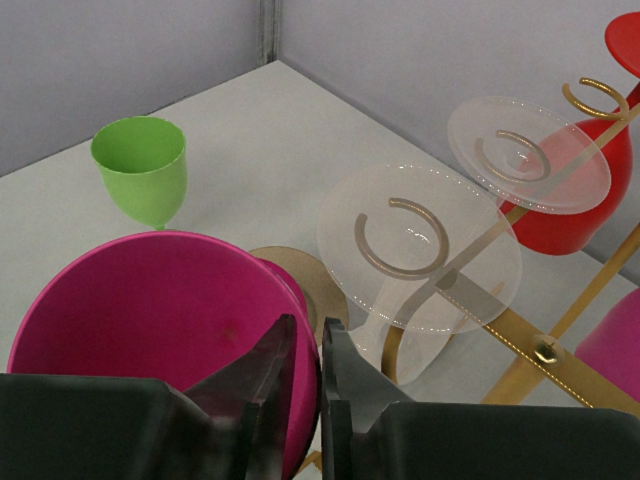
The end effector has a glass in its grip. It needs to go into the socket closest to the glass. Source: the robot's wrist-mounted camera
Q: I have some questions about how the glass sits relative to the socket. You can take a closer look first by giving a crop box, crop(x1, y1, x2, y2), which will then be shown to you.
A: crop(100, 150, 390, 440)
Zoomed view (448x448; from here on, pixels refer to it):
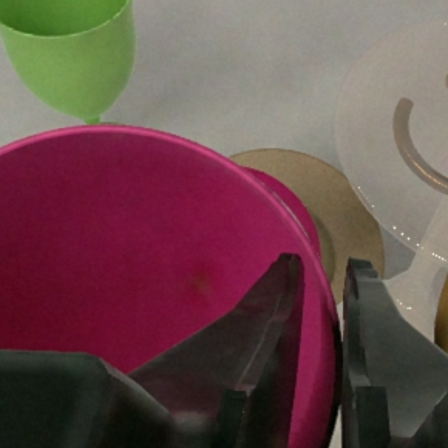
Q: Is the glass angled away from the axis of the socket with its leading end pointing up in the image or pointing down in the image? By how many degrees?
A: Up, 2 degrees
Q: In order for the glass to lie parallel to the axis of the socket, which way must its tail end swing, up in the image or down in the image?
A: Up
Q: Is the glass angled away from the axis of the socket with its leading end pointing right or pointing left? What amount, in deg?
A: Left, 1 degree
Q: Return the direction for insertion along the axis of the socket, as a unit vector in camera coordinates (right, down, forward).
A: [-0.01, 0.09, 1.00]
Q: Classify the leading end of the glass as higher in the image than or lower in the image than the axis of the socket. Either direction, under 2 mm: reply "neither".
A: Higher
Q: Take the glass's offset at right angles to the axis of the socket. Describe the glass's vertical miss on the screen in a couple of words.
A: Too far up
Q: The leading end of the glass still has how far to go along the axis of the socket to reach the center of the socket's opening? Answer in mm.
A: Can't tell exactly when looking along the axis: roughly 136 to 181 mm. A side view would help.
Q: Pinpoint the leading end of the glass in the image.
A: [225, 259]
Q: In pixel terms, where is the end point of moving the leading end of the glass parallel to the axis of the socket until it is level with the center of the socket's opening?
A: [261, 240]
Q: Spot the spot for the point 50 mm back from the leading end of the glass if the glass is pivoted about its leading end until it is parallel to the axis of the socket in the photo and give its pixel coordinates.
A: [203, 271]
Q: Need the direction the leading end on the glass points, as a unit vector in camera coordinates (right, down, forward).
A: [-0.02, 0.06, 1.00]
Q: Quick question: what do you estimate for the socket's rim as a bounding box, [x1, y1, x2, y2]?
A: [205, 196, 335, 328]
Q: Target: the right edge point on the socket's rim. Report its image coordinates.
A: [335, 262]
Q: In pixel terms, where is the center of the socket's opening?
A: [270, 262]
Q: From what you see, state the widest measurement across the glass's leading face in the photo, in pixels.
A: 193 px
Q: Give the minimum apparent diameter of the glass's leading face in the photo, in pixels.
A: 189 px
